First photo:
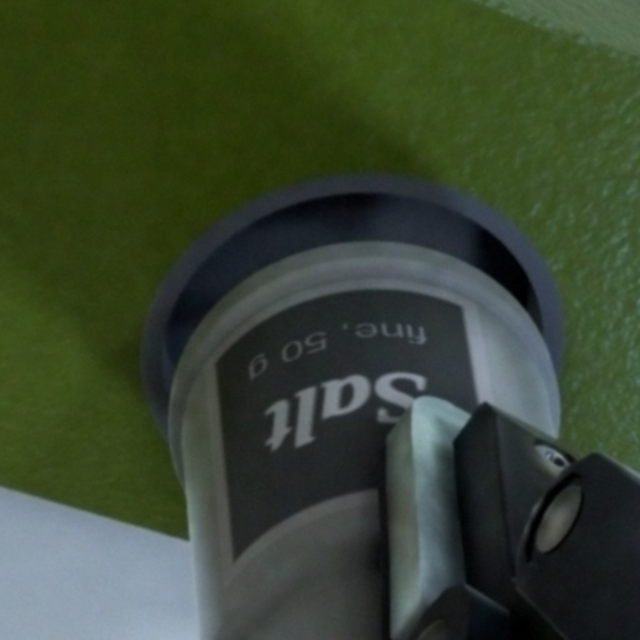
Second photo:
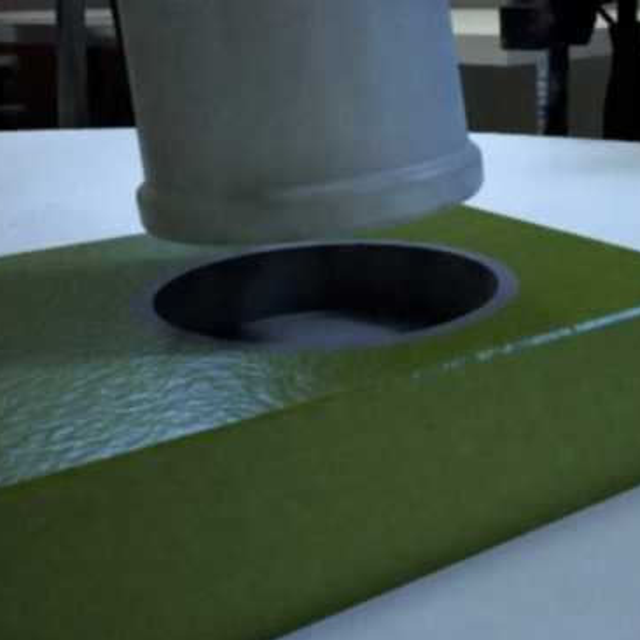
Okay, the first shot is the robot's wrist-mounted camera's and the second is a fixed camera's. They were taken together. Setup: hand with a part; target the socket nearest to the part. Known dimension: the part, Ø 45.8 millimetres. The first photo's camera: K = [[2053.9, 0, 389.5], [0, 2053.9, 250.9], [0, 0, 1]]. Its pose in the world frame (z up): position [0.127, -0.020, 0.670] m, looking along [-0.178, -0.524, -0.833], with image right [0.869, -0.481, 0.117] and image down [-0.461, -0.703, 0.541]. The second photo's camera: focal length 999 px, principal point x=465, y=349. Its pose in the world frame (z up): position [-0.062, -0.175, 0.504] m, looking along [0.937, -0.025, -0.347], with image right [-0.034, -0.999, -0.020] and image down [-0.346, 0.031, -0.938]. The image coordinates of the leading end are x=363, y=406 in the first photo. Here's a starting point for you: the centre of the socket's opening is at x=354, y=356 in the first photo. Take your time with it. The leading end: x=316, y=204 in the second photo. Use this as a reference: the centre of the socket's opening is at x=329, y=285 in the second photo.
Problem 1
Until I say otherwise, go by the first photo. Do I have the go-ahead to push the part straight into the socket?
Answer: Not yet. Swing the part's rear end 4° away from the viewer, pivoting on its leading end. Shift the part 1 mm away from the viewer. Then slide it straight in.
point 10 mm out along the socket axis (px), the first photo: x=363, y=405
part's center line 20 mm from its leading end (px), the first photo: x=376, y=505
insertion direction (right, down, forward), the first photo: [-0.12, -0.54, 0.83]
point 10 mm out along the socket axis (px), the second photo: x=324, y=215
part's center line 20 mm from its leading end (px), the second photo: x=293, y=51
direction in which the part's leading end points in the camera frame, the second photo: [0.10, 0.93, 0.34]
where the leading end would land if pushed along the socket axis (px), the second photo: x=322, y=285
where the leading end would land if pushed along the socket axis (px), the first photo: x=353, y=350

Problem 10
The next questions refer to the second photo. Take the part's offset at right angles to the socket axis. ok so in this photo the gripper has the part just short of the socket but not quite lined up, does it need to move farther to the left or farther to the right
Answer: farther to the right

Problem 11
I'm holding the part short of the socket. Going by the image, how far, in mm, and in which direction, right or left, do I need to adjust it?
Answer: 1 mm, right

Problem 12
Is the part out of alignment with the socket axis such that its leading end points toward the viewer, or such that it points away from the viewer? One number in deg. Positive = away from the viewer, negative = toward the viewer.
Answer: -1

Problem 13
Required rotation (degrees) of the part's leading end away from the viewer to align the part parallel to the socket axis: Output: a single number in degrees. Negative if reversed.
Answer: 1
